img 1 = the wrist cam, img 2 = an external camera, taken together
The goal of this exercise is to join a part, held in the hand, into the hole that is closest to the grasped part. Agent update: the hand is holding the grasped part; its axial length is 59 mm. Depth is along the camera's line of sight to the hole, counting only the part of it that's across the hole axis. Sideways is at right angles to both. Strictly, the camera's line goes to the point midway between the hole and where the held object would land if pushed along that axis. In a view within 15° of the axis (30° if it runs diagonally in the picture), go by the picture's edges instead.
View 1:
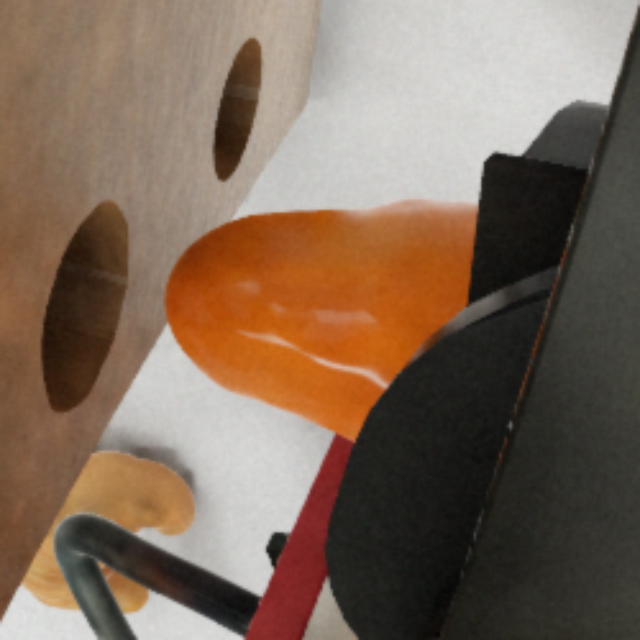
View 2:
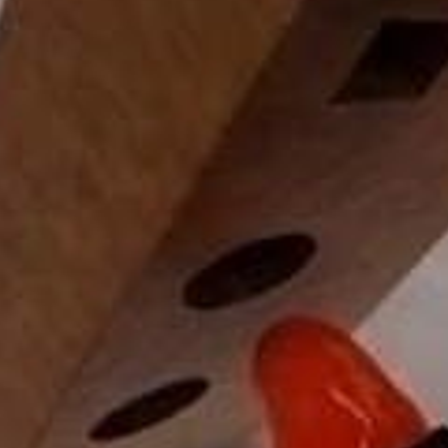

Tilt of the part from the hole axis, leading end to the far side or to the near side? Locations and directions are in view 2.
near side

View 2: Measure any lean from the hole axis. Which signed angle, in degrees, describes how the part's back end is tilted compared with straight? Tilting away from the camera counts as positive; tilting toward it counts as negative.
+6°

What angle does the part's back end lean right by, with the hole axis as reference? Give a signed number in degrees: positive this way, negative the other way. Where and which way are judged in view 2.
-8

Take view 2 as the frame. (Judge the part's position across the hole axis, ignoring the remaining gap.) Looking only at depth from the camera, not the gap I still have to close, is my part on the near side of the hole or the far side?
It's on the far side.
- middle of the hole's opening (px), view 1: (87, 307)
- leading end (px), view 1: (166, 288)
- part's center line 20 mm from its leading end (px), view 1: (385, 327)
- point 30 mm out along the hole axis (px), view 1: (416, 389)
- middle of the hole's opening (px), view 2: (253, 271)
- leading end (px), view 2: (283, 319)
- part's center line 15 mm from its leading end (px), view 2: (336, 416)
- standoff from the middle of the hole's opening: 6 mm
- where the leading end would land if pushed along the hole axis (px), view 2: (254, 281)
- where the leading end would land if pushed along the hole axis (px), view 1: (102, 272)
